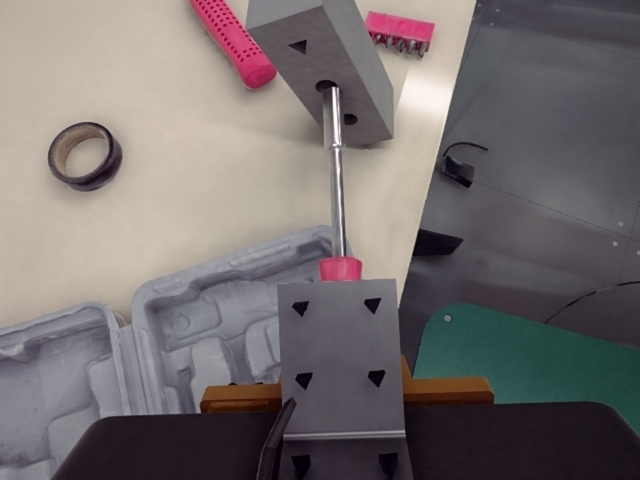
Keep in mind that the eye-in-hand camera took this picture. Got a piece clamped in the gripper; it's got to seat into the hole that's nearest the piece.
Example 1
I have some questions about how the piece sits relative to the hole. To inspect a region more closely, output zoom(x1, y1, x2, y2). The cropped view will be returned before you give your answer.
zoom(300, 70, 400, 170)
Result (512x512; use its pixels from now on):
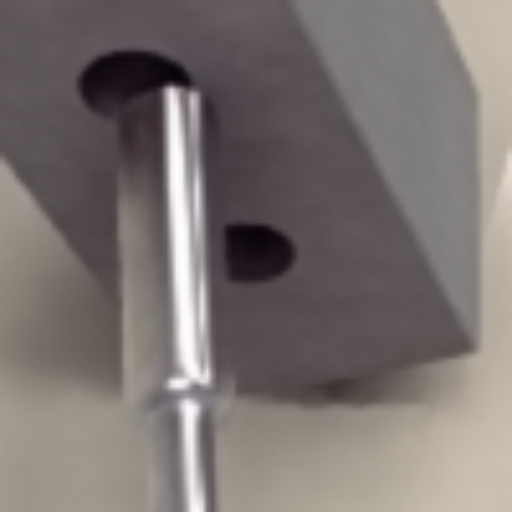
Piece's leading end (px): [167, 118]
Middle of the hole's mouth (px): [135, 88]
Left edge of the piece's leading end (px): [116, 119]
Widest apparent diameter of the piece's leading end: 103 px
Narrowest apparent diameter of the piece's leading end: 66 px
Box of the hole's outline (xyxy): [78, 50, 193, 125]
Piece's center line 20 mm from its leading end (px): [175, 293]
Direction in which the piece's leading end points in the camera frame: [-0.03, -0.94, 0.33]
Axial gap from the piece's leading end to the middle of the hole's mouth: 2 mm
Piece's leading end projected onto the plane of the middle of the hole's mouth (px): [168, 100]
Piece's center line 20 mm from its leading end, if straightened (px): [158, 294]
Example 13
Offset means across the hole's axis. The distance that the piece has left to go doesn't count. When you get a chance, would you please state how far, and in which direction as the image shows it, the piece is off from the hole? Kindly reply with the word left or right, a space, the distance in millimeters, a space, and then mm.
right 3 mm
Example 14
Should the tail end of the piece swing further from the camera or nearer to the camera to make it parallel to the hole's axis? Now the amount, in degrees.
1° further
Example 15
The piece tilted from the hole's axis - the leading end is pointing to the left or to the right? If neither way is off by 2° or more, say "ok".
Left
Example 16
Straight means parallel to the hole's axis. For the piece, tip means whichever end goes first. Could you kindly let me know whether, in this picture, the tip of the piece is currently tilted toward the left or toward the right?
The tip is tilted toward the left.
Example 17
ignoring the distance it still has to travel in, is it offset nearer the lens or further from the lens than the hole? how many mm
further from the lens, 2 mm
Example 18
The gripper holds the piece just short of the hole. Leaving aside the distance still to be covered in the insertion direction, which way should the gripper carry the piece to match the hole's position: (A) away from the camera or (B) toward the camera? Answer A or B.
B
